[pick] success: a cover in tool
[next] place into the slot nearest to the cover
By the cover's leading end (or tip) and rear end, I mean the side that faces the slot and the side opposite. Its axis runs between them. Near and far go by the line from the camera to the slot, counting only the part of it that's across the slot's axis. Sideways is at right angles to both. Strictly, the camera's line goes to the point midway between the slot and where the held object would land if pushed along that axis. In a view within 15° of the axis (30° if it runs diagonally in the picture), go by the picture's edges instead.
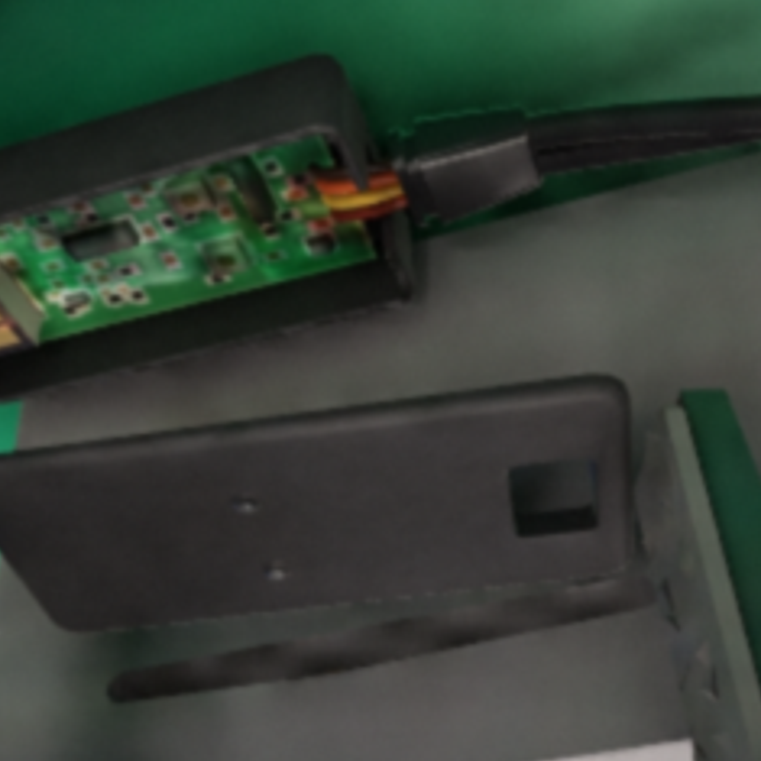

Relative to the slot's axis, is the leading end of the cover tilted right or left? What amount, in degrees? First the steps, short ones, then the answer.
Leading end at [339, 602]
30 mm back along its center line: [281, 455]
If it were straight, that would be at [239, 469]
The difference has a component of 41.9 px right
At about 10.19 px/mm, that's 41.9 / 10.19 = 4.1 mm
Its rear end leans asin(4.1 / 30) = 8° that way, so its leading end points left
Final answer: Left, 8°
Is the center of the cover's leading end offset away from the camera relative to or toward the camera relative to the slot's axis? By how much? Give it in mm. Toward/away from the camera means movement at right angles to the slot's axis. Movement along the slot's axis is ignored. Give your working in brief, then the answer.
Leading end at [339, 602], slot at [368, 646]
Gap along the axis ≈ 6.6 mm
Pushed straight in, it lands at [357, 626]
Its miss has a component of 22.5 px away from the camera
Scale that way ≈ 7.26 px/mm
Offset = 22.5 / 7.26 = 3.1 mm
Final answer: Away, 3.1 mm
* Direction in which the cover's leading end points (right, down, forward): [0.18, 0.62, 0.76]
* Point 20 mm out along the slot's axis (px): [311, 569]
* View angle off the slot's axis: 30°
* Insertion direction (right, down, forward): [0.32, 0.57, 0.75]
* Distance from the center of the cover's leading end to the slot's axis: 3.1 mm
